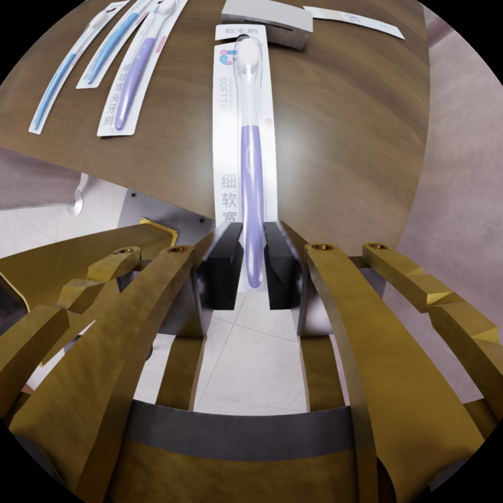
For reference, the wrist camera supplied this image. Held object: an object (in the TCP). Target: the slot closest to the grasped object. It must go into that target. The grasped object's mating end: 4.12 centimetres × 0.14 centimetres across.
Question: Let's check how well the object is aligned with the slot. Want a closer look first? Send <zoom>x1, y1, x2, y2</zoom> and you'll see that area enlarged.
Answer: <zoom>130, 0, 320, 190</zoom>
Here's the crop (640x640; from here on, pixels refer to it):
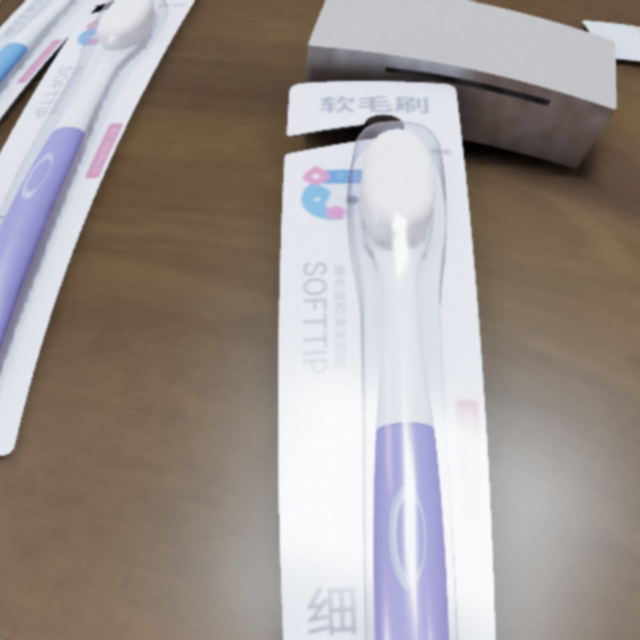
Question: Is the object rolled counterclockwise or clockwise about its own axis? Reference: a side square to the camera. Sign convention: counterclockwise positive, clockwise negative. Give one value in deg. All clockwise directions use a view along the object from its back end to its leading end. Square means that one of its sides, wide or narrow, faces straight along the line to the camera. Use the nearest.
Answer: -3
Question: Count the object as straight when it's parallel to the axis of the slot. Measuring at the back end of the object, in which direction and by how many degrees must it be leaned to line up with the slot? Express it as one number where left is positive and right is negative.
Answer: +9°
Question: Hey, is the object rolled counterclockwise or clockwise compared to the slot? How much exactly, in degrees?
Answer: 4° counterclockwise
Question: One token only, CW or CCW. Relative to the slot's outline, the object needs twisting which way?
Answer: CW
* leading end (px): (372, 81)
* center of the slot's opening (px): (468, 83)
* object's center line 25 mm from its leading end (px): (374, 140)
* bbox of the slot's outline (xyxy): [385, 68, 549, 103]
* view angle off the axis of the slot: 39°
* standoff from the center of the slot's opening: 3.7 mm
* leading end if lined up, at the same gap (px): (467, 90)
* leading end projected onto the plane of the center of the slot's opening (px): (374, 74)
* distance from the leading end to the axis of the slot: 23.6 mm
